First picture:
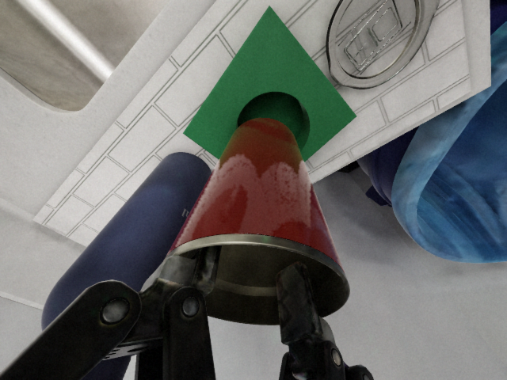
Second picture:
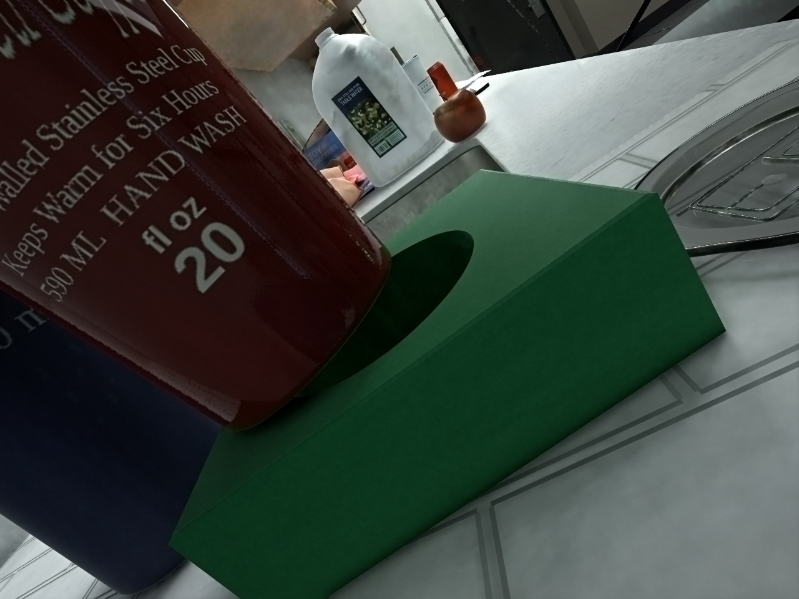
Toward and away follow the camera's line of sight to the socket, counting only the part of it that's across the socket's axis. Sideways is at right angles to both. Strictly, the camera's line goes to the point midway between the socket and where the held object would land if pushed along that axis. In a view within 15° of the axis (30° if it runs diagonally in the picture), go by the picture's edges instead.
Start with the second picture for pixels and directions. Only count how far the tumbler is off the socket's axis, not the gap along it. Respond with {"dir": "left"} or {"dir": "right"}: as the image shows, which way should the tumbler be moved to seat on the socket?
{"dir": "right"}
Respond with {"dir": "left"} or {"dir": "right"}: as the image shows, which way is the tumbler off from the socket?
{"dir": "left"}
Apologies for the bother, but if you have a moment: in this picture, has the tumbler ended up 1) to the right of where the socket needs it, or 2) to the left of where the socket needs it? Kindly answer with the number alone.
2
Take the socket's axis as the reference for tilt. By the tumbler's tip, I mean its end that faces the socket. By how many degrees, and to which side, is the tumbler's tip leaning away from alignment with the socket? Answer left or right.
6.7 degrees, right
